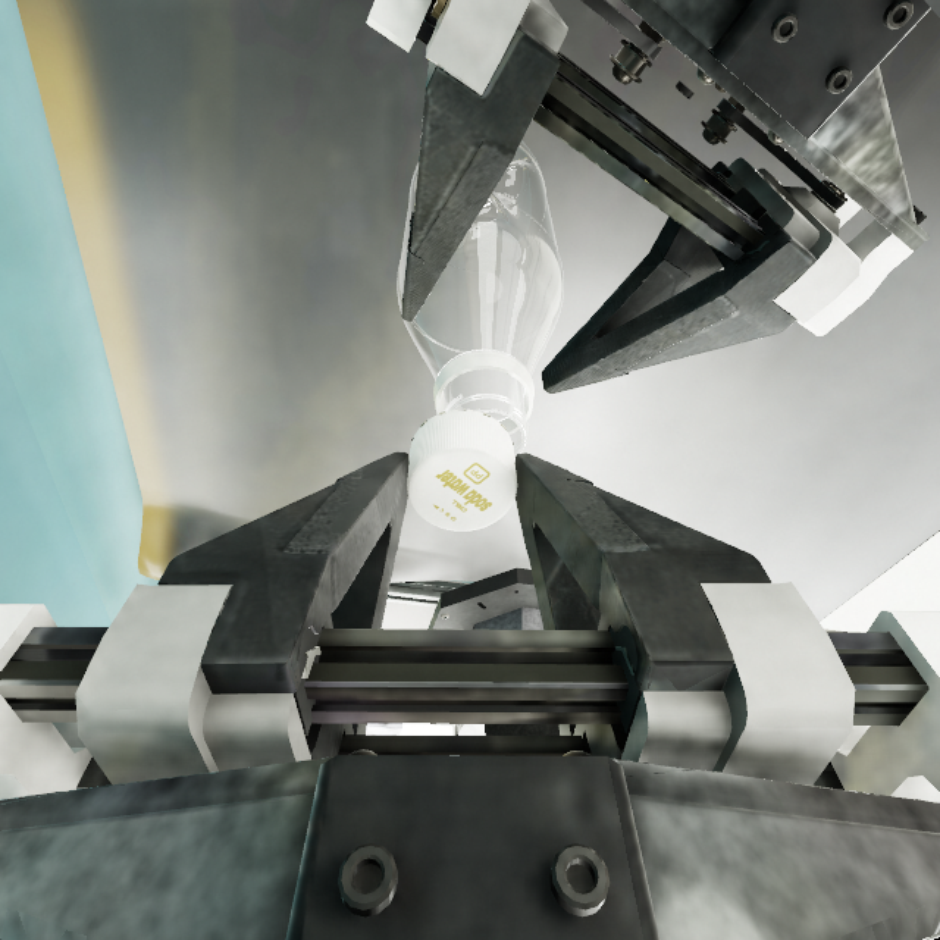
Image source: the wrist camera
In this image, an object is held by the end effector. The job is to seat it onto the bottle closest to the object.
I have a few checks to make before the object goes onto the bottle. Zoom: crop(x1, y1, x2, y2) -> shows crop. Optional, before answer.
crop(330, 350, 590, 610)
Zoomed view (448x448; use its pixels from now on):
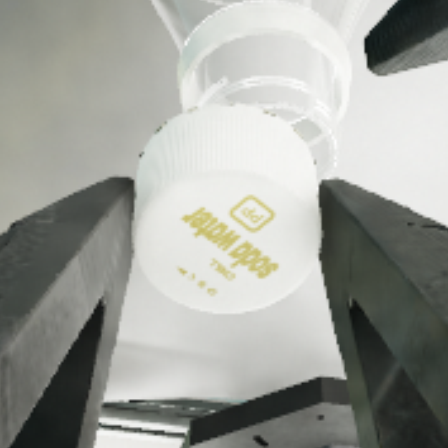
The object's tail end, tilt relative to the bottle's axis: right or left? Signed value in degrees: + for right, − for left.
1
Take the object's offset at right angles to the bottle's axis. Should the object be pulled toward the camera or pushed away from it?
pulled
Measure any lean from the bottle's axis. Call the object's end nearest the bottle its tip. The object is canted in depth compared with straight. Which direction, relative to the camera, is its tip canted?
Away from the camera
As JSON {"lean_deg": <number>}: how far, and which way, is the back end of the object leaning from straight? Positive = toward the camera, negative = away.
{"lean_deg": 10}
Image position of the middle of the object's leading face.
(226, 179)
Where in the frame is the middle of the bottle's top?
(266, 156)
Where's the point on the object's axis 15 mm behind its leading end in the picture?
(226, 233)
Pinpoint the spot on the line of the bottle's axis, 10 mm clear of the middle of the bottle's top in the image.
(268, 199)
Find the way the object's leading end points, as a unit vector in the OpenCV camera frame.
[-0.01, -0.60, 0.80]
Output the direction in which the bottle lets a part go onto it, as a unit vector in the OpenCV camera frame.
[0.00, -0.72, 0.69]
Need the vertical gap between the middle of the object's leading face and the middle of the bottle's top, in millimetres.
2.6 mm
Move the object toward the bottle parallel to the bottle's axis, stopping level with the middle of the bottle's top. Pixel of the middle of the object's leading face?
(226, 168)
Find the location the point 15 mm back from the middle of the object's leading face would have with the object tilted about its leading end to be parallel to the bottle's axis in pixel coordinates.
(226, 245)
